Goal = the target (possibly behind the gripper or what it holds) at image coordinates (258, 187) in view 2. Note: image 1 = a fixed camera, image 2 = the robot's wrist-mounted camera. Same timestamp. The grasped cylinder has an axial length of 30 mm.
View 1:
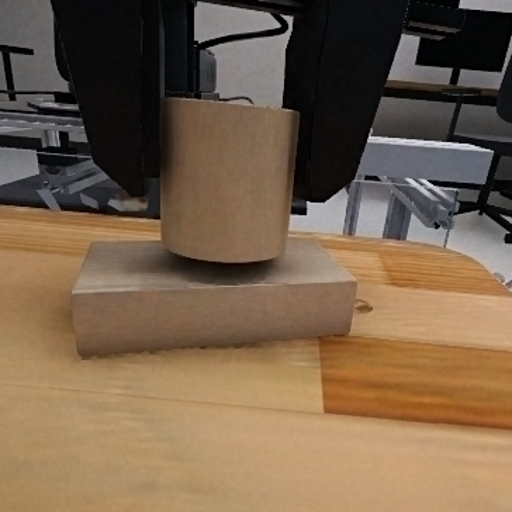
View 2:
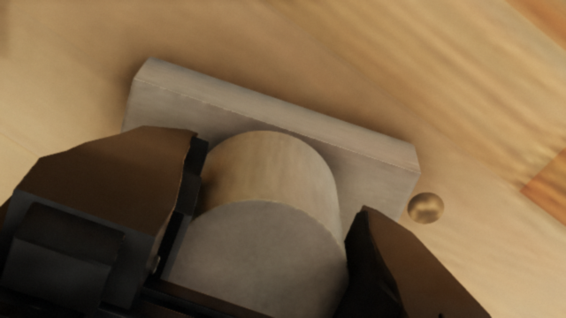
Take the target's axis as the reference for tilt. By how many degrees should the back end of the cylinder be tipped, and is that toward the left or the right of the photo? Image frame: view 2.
2°, toward the left.
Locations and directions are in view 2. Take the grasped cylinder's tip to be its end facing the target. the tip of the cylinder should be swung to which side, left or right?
right
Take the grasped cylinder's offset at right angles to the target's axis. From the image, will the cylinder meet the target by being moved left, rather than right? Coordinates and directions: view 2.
Yes
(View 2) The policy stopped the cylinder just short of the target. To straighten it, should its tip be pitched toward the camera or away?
Its tip should be pitched toward the camera.
